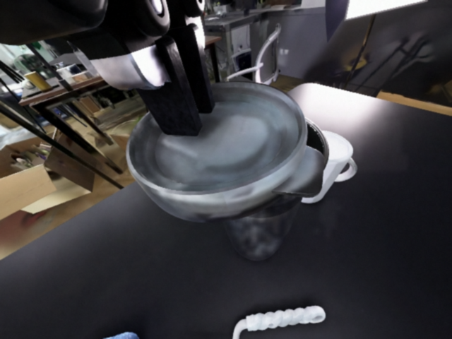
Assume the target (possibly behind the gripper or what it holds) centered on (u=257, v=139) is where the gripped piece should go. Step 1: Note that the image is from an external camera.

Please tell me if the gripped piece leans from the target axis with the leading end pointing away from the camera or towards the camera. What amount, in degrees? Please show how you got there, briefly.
Leading end at (219, 146)
20 mm back along its center line: (212, 118)
If it were straight, that would be at (212, 118)
The difference has a component of 0.3 px towards the camera
At about 1.09 px/mm, that's 0.3 / 1.09 = 0.3 mm
Its top leans asin(0.3 / 20) = 1° that way, so its leading end points away from the camera
Answer: away, 1°
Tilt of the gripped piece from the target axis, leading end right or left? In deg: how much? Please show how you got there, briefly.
Leading end at (219, 146)
20 mm back along its center line: (212, 118)
If it were straight, that would be at (212, 118)
The difference has a component of 0.2 px right
At about 1.93 px/mm, that's 0.2 / 1.93 = 0.1 mm
Its top leans asin(0.1 / 20) = 0° that way
Answer: 0°
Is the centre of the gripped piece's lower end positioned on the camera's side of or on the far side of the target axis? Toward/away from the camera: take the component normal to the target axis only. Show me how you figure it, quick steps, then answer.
Leading end at (219, 146), target at (257, 139)
Gap along the axis ≈ 4.4 mm
Pushed straight on, it lands at (220, 151)
Its miss has a component of 7.6 px towards the camera
Scale that way ≈ 1.04 px/mm
Offset = 7.6 / 1.04 = 7.3 mm
Answer: camera's side
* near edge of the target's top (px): (270, 197)
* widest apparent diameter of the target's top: 134 px
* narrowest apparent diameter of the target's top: 90 px
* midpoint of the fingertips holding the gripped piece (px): (192, 119)
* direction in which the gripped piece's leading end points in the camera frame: [0.14, 0.60, 0.79]
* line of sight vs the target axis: 49°
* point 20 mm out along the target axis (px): (258, 111)
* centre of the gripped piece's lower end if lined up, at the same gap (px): (257, 134)
